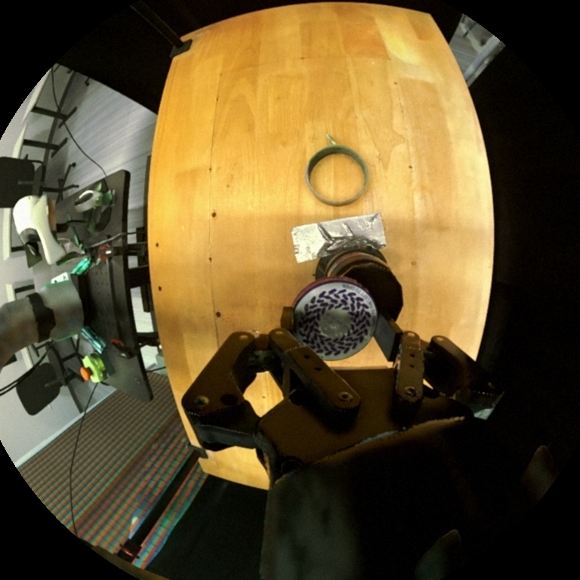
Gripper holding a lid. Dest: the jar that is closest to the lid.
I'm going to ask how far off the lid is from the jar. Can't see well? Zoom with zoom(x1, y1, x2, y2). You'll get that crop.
zoom(210, 220, 420, 430)
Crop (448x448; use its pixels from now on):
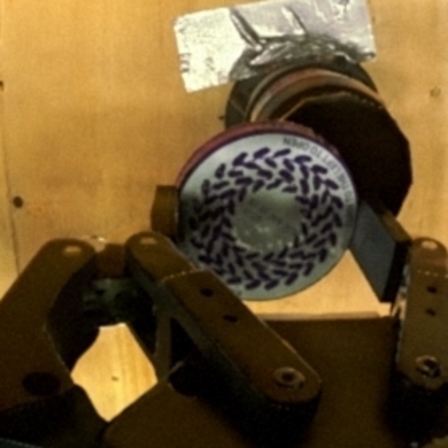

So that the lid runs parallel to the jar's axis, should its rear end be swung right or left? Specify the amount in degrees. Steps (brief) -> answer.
Leading end at (263,212)
10 mm back along its center line: (268,224)
If it were straight, that would be at (263,221)
The difference has a component of 3.9 px right
At about 2.98 px/mm, that's 3.9 / 2.98 = 1.3 mm
Its rear end leans asin(1.3 / 10) = 7° that way, so its leading end points left
Answer: Left, 7 deg

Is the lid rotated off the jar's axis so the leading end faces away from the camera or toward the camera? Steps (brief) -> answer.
Leading end at (263,212)
10 mm back along its center line: (268,224)
If it were straight, that would be at (263,221)
The difference has a component of 4.3 px away from the camera
At about 2.82 px/mm, that's 4.3 / 2.82 = 1.5 mm
Its rear end leans asin(1.5 / 10) = 9° that way, so its leading end points toward the camera
Answer: Toward

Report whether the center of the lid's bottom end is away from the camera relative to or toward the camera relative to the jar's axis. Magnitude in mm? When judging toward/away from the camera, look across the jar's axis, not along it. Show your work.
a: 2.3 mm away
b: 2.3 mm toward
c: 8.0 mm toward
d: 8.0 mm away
Leading end at (263,212), jar at (337,174)
Gap along the axis ≈ 13.8 mm
Pushed straight on, it lands at (263,200)
Its miss has a component of 5.8 px away from the camera
Scale that way ≈ 2.55 px/mm
Offset = 5.8 / 2.55 = 2.3 mm
Answer: a

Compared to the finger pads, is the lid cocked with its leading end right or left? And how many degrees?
0 deg
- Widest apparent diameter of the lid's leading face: 187 px
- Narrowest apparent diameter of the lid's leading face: 167 px
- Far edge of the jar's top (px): (353,246)
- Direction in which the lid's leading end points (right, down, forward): [0.02, -0.30, 0.95]
